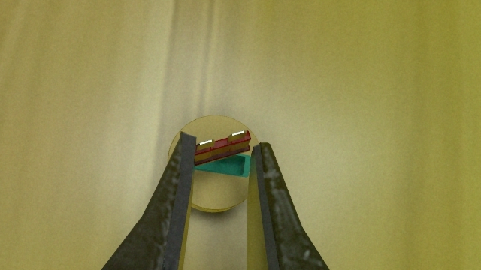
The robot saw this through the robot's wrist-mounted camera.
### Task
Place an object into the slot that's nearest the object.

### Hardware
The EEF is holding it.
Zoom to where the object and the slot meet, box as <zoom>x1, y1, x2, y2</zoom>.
<zoom>150, 100, 260, 210</zoom>
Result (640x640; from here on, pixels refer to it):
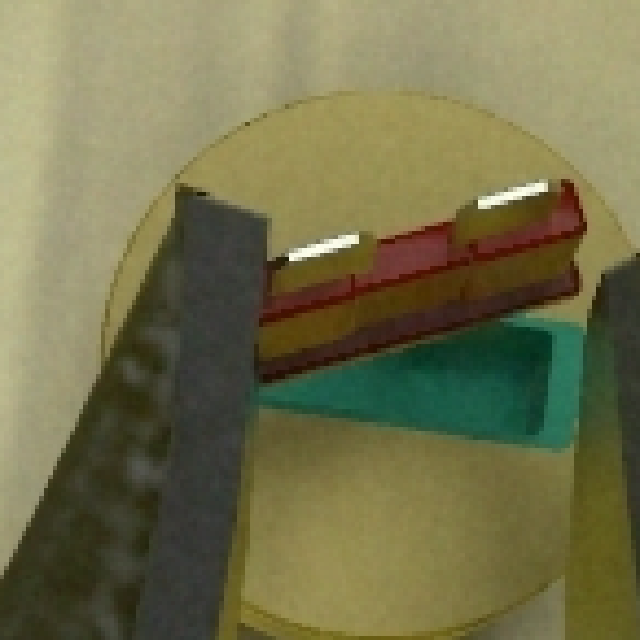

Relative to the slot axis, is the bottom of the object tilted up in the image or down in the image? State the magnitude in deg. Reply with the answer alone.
Down, 2 degrees

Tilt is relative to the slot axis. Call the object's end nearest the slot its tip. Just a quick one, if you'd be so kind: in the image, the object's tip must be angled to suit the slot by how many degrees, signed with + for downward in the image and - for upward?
-2°

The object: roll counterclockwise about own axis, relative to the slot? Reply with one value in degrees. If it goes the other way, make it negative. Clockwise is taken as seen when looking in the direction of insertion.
25

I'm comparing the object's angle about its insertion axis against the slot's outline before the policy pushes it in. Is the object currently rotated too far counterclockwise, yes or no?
Yes.

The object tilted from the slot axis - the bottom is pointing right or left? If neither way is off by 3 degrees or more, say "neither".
neither

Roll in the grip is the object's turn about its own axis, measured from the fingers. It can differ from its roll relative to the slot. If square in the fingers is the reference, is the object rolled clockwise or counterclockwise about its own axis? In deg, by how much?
Counterclockwise, 21 degrees
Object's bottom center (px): (396, 299)
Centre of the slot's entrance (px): (383, 359)
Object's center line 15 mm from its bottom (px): (413, 240)
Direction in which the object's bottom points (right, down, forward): [-0.10, 0.23, 0.97]

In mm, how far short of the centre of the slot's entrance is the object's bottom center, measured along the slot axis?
Hard to tell when looking along the axis: probably 13 to 31 mm. A look from the side would help.
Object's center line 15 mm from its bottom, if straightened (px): (414, 249)
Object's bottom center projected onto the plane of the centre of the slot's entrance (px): (375, 358)
